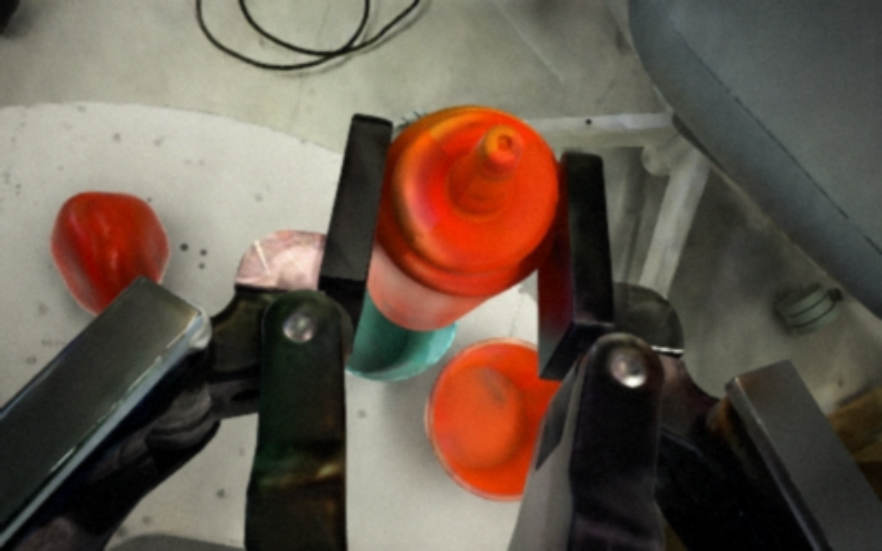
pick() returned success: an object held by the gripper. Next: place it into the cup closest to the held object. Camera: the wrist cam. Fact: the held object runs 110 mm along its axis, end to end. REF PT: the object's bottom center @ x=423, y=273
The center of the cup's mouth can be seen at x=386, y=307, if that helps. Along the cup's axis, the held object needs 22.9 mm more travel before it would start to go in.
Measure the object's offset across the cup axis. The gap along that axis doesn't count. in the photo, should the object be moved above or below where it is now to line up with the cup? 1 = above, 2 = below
2
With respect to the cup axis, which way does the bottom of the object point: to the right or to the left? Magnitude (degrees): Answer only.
4.5° right
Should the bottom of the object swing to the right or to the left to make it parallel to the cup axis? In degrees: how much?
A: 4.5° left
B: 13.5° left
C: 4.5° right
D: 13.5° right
A
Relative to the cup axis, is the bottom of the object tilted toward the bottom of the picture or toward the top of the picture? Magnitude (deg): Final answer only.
7.0° up
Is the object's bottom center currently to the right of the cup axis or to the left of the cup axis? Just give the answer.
right
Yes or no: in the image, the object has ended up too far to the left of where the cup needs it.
No
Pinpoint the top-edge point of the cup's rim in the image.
x=387, y=237
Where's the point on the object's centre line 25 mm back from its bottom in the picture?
x=434, y=265
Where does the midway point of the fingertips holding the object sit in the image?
x=472, y=158
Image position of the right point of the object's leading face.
x=480, y=275
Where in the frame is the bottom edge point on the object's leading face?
x=422, y=331
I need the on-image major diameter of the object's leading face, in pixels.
115
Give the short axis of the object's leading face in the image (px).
113
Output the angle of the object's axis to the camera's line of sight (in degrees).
7.7
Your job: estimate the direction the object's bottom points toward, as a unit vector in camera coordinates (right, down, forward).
[-0.13, 0.08, 0.99]
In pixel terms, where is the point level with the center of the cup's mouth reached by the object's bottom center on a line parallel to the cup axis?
x=410, y=287
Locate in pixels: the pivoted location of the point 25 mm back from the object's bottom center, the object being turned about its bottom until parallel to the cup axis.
x=441, y=254
